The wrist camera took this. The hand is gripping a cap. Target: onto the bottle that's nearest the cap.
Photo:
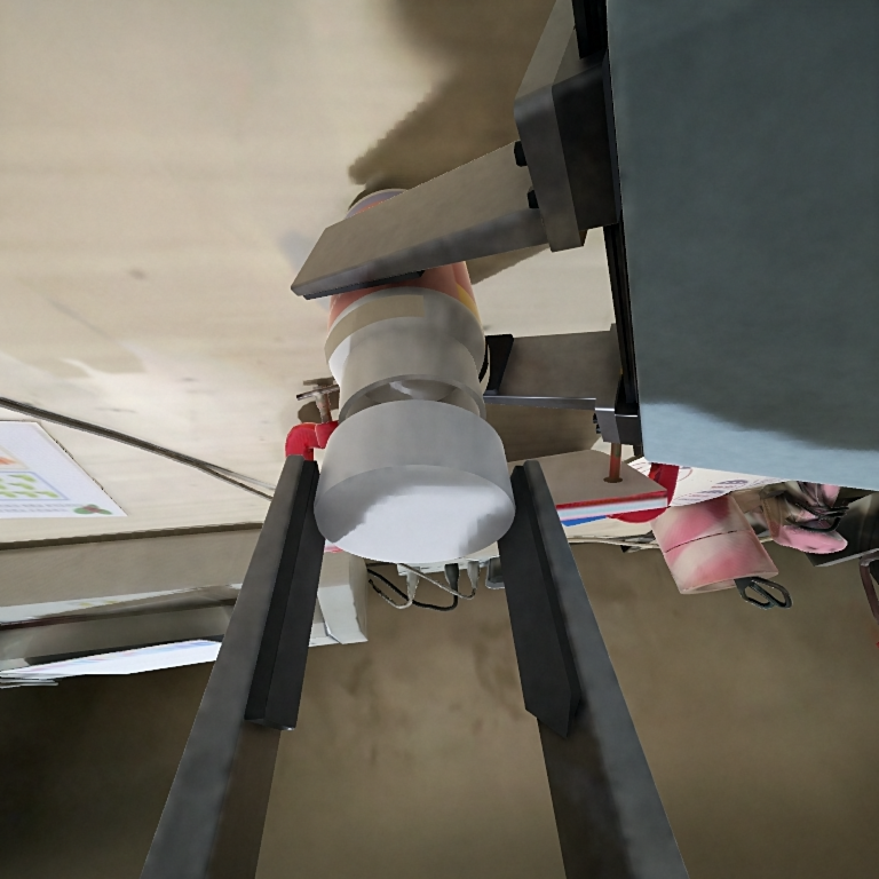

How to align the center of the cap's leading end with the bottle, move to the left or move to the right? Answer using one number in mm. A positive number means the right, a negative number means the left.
0.5

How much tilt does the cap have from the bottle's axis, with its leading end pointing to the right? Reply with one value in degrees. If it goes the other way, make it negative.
4.4

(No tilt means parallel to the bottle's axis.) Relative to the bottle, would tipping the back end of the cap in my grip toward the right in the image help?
Yes

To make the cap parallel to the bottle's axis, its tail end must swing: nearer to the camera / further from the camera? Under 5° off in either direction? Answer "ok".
Further

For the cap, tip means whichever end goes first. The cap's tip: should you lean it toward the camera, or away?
toward

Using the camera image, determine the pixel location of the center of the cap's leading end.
x=416, y=464

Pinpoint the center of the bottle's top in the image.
x=414, y=426

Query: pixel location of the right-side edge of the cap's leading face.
x=503, y=461

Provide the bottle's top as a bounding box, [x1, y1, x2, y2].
[337, 374, 485, 463]

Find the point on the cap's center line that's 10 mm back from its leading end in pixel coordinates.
x=415, y=493

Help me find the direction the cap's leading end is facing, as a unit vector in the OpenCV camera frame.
[-0.04, -0.75, 0.66]

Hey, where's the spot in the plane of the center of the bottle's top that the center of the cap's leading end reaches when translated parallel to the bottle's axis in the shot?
x=412, y=427

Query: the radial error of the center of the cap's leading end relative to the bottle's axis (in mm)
0.7
